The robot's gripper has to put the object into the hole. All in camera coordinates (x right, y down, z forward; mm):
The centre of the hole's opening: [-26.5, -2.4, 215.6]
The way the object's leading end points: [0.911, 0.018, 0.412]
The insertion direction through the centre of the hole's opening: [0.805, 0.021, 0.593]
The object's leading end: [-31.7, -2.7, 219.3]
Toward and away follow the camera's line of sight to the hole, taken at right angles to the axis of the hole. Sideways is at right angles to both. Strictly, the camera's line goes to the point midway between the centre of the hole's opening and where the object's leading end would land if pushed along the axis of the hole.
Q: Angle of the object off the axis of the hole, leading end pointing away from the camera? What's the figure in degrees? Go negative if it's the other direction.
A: -12
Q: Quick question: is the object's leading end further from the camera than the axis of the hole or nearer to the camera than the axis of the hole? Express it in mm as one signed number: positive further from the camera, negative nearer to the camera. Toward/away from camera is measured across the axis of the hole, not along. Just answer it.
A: 6.0
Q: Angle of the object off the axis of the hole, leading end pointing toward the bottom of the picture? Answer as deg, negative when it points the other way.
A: 0
